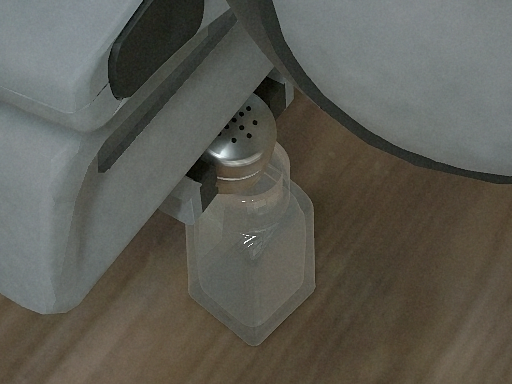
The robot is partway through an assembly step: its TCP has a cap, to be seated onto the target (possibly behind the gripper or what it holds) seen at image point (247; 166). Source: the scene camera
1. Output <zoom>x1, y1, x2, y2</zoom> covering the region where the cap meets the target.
<zoom>110, 50, 330, 270</zoom>
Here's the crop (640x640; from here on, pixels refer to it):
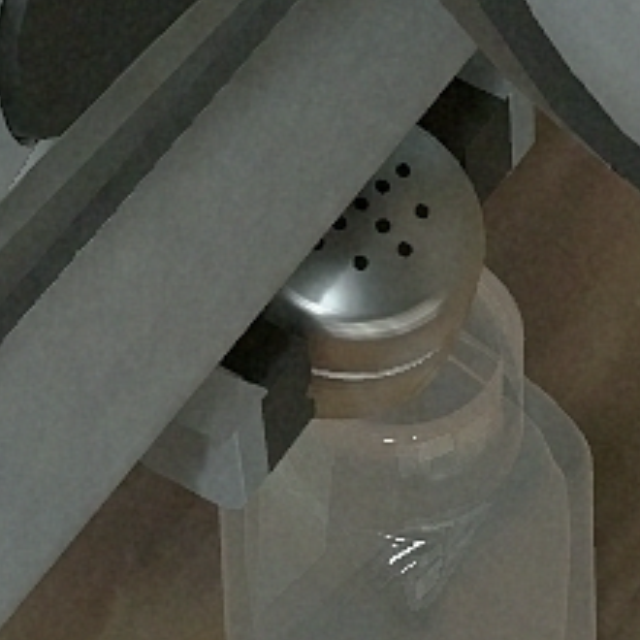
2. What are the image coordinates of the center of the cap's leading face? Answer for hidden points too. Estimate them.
(324, 292)
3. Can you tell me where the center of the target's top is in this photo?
(399, 339)
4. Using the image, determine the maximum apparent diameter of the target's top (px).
246
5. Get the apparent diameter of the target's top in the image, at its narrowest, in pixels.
202
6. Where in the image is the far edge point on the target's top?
(394, 238)
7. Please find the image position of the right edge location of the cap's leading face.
(461, 297)
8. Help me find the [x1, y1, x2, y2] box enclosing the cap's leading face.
[186, 168, 460, 420]
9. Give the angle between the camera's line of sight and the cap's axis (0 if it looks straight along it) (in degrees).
28
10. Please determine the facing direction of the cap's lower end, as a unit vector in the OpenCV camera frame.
[-0.20, 0.40, 0.89]
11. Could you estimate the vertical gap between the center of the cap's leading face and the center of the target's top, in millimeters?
18.1
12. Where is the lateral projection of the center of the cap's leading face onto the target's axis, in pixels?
(396, 253)
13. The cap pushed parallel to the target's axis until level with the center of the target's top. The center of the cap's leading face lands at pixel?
(330, 377)
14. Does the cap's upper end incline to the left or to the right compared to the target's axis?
Right
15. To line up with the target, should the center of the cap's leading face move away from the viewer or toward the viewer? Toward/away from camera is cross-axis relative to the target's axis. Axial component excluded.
Away
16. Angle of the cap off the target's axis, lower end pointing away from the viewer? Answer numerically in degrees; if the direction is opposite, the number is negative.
9
